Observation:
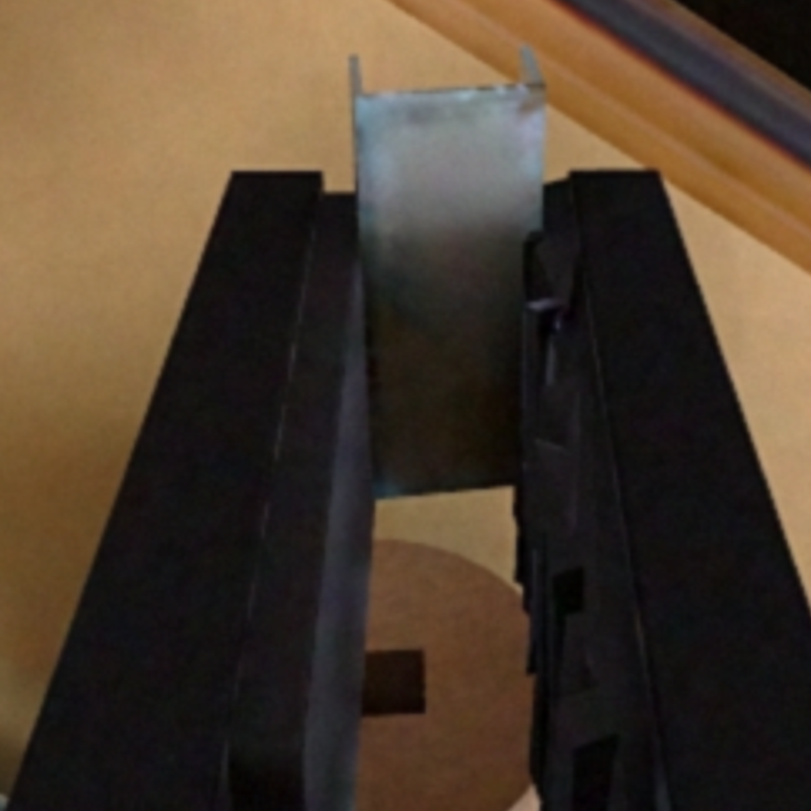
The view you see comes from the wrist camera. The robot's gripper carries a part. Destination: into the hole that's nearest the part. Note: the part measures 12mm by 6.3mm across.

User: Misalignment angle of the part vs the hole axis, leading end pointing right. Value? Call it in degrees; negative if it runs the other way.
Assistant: 0

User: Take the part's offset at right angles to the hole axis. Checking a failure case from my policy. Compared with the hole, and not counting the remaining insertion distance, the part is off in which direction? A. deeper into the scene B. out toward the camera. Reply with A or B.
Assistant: B

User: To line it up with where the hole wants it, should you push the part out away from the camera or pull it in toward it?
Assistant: Push out

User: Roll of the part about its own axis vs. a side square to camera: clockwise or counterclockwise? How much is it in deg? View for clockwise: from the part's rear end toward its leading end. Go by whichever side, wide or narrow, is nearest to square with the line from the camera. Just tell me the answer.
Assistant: 7° counterclockwise

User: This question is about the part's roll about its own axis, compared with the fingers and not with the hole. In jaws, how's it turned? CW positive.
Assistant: -7°

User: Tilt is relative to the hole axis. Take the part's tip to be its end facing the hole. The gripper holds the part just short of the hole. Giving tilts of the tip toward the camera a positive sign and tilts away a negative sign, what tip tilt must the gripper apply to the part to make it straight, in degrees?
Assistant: +4°

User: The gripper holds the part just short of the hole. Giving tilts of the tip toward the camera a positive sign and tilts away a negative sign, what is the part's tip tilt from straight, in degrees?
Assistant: -4°

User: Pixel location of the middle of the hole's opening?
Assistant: (349, 684)

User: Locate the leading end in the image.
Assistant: (448, 463)

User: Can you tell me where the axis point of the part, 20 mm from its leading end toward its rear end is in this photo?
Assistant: (446, 241)

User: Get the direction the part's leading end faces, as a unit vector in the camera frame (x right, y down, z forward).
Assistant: [0.00, 0.88, 0.48]

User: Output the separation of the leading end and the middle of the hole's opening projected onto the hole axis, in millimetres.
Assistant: 25

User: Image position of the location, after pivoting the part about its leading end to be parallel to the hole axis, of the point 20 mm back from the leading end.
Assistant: (444, 230)

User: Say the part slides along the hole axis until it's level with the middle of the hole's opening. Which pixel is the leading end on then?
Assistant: (452, 701)

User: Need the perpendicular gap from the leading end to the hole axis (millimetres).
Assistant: 9
